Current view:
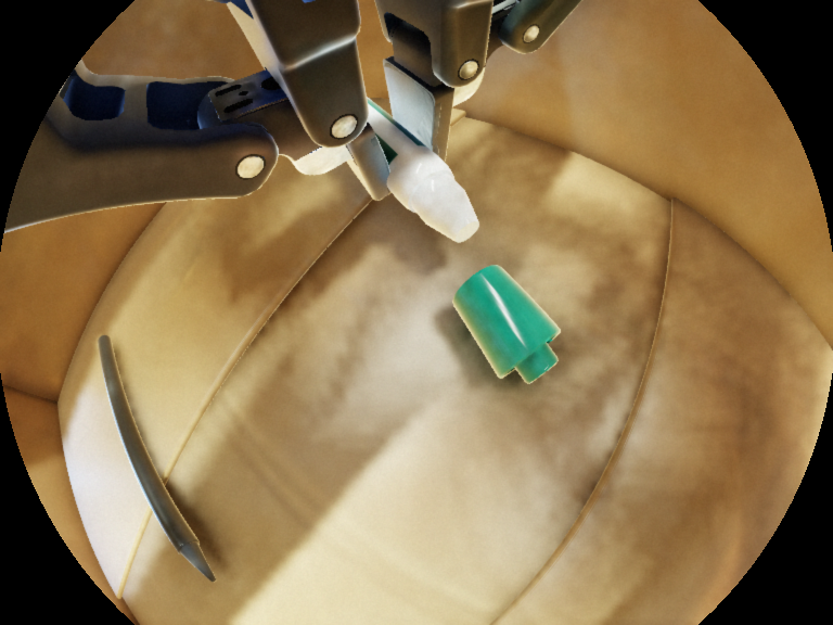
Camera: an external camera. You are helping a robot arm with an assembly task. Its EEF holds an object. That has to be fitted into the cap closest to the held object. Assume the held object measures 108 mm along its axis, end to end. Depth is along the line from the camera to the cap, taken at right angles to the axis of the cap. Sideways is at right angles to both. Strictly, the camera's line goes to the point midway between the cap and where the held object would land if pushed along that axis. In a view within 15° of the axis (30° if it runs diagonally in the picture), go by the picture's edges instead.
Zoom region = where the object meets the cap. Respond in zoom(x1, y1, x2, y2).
zoom(360, 140, 610, 390)
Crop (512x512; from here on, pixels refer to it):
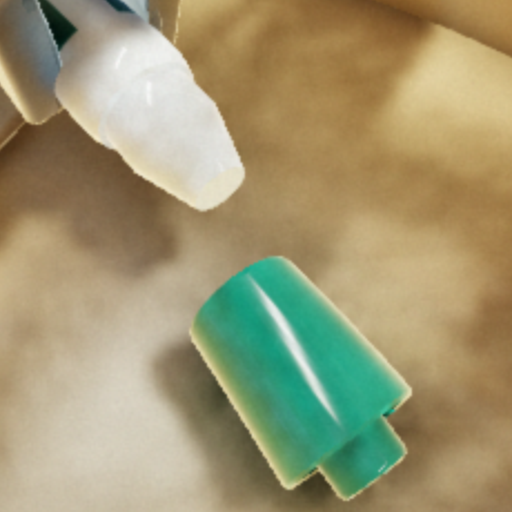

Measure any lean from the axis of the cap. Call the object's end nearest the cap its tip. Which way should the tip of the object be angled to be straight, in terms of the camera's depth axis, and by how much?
Toward the camera, 6°

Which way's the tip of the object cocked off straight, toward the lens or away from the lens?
Away

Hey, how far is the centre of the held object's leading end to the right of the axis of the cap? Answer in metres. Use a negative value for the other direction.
0.0074

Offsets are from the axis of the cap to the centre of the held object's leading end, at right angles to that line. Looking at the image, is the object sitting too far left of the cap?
No

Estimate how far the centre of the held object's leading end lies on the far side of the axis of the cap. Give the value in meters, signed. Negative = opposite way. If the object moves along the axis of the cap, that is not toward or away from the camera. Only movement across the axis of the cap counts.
-0.0045

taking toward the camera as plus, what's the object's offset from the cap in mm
+4.5 mm
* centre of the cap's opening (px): (240, 299)
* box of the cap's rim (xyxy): [193, 259, 284, 336]
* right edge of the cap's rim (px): (283, 262)
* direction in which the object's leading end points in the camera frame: [0.54, 0.79, -0.28]
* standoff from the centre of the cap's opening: 0.0115 m
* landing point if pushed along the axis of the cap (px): (277, 251)
